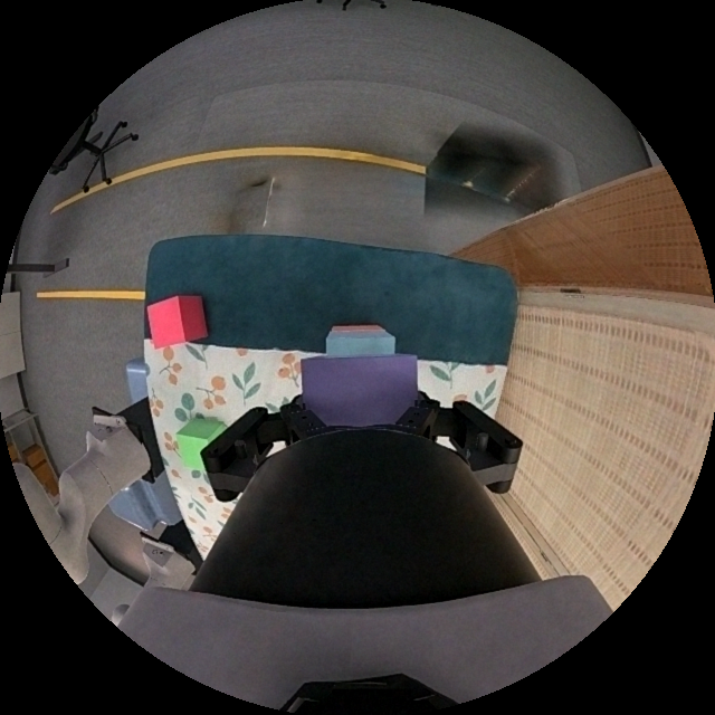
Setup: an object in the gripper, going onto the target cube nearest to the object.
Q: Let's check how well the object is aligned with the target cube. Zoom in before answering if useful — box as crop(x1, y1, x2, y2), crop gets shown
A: crop(260, 360, 440, 540)
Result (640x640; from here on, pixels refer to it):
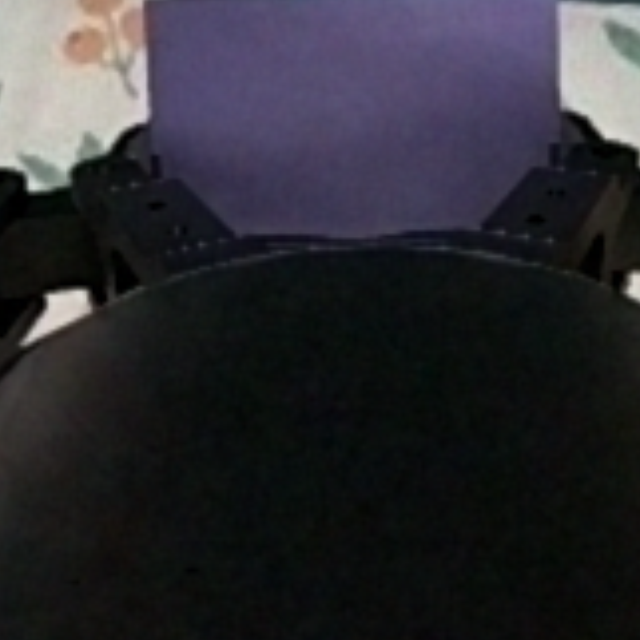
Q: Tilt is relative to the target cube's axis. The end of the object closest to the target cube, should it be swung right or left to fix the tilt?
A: It should be swung left.
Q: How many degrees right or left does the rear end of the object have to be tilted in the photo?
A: 2° right.
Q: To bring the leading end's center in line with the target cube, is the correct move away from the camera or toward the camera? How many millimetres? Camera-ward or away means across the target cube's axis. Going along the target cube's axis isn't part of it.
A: toward, 8.9 mm
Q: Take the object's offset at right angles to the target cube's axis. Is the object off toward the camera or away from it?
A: away
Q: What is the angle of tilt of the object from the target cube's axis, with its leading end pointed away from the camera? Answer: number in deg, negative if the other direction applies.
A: +11
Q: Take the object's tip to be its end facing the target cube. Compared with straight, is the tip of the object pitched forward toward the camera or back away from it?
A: The tip is pitched back away from the camera.
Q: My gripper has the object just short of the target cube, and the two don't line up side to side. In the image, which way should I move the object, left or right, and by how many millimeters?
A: Right, 6.1 mm
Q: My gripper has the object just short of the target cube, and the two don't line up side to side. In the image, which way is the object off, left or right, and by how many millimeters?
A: Left, 6.1 mm
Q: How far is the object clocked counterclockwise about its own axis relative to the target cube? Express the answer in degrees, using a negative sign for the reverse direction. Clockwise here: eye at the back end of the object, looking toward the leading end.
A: +1
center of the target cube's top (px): (359, 42)
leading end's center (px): (355, 124)
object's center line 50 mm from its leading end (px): (355, 170)
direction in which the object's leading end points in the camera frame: [0.01, -0.03, 1.00]
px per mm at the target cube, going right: 3.4
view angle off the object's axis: 10°
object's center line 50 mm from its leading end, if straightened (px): (372, 212)
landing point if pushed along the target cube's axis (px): (346, 75)
